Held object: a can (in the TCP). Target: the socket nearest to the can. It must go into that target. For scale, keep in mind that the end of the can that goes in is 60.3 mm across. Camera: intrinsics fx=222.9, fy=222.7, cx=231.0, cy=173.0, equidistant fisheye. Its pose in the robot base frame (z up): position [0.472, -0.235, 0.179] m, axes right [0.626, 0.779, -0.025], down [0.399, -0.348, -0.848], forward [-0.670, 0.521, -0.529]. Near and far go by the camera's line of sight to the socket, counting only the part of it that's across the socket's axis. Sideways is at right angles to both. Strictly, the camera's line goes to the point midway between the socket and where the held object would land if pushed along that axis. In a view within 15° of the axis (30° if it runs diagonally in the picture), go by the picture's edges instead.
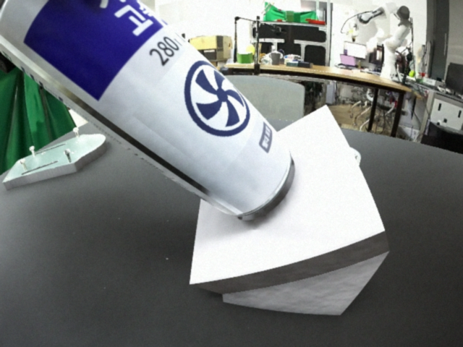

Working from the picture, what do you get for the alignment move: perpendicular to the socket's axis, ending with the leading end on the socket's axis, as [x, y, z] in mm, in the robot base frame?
[-9.9, 2.1, -1.6]
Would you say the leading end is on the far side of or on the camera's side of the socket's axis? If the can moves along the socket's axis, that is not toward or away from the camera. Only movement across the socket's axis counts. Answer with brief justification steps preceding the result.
Leading end at x=253, y=175, socket at x=257, y=181
Gap along the axis ≈ 14.3 mm
Pushed straight in, it lands at x=265, y=186
Its miss has a component of 9.4 px towards the camera
Scale that way ≈ 0.92 px/mm
Offset = 9.4 / 0.92 = 10.2 mm
So: Camera's side
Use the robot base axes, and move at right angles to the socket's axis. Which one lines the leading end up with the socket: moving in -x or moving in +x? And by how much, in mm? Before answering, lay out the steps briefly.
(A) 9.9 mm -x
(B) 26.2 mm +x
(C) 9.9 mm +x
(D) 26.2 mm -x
Move down in the image ≈ 1.1 mm, along [-0.17, -0.75, -0.64]
Move away from the camera ≈ 10.2 mm, along [-0.95, 0.28, -0.09]
x: 1.1 × -0.17 + 10.2 × -0.95 = -9.9 mm
So: A
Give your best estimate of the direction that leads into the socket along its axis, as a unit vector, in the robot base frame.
[0.25, 0.59, -0.77]
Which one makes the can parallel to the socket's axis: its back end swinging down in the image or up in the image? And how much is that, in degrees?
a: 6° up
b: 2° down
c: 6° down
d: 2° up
d
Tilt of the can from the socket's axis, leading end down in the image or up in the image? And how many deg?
Up, 2°
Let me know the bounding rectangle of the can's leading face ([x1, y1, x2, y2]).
[220, 139, 292, 217]
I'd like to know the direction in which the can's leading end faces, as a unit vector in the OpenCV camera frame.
[0.66, 0.52, 0.54]
